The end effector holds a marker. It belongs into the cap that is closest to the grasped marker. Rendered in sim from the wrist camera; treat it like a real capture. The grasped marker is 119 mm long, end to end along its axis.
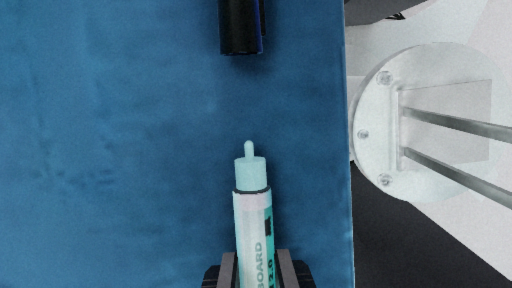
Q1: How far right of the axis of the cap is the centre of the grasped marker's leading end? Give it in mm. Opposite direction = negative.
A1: 0.3

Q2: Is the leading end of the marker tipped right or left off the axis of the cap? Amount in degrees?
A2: 0°

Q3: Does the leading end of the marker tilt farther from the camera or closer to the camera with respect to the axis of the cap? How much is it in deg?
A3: 4° farther

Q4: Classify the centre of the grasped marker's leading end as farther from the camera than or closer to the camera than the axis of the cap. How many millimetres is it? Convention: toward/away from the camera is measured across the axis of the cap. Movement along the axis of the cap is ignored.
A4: Can't tell exactly from this view: somewhere between 3.0 mm closer and 20.0 mm farther. I'd look again from closer, or from another side.
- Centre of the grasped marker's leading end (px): (248, 140)
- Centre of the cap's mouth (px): (241, 54)
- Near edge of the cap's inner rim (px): (241, 52)
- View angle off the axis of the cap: 86°
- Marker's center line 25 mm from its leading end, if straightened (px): (252, 198)
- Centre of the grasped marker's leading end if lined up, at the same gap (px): (247, 140)
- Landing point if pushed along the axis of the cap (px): (242, 53)
